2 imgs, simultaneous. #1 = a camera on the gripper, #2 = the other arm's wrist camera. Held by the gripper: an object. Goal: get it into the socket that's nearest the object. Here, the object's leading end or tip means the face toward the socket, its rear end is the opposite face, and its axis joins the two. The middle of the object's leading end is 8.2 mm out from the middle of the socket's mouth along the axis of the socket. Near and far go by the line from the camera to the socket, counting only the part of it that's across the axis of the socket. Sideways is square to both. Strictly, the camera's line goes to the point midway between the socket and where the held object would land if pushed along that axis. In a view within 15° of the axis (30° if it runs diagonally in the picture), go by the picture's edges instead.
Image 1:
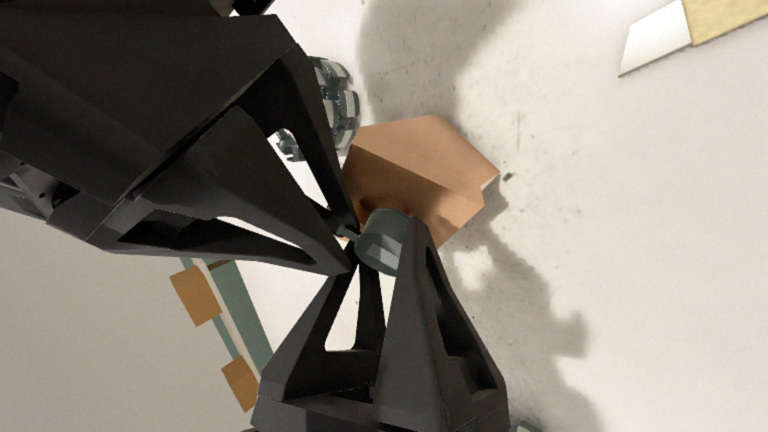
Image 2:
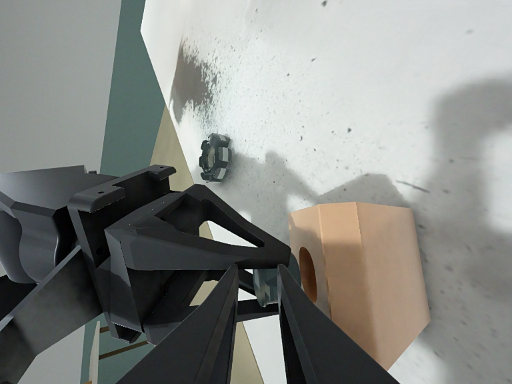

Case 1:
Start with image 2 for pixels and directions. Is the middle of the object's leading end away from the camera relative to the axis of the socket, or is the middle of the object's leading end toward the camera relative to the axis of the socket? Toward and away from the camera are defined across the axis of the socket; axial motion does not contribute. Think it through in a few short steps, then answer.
Image 2: leading end at (290, 274), socket at (306, 273)
Image 1: leading end at (395, 229), socket at (383, 215)
Let g be the gap along the axis, d the offset away from image 2's camera, and s the offset downward in image 2
s ≈ -0.1 mm
In image 2 it looks 9.9 mm out along the axis: 0.97 g + 0.24 d = 9.9
In image 1 it looks 8.0 mm across the axis (right is positive): 1.0 d + 0.05 s = 8.0
Solving: g = 8.2 mm, d = 8.0 mm
Answer: away
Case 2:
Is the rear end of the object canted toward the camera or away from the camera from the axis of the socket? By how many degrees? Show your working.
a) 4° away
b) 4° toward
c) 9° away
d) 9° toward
If it were straight, the object would be seen about 80° from end-on
It's seen about 71° from end-on
Its rear end leans 80 - 71 = 9° toward the camera, so its leading end points away from the camera
Answer: d
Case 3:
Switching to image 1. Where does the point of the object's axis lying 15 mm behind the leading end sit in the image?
(387, 249)
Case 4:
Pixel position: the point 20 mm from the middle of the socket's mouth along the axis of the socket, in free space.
(378, 242)
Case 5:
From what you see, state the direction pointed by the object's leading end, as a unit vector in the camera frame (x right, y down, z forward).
[0.29, -0.64, 0.71]
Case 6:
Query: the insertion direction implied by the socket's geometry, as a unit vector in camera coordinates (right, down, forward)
[0.13, -0.70, 0.70]
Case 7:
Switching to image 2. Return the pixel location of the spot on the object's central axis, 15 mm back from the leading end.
(266, 276)
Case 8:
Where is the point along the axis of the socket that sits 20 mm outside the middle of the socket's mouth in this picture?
(272, 275)
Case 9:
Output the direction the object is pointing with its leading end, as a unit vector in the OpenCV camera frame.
[0.98, -0.02, 0.21]
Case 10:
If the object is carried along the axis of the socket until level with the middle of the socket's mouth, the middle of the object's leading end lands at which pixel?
(303, 273)
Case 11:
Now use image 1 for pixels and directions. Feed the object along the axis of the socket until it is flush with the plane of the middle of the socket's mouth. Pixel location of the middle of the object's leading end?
(396, 219)
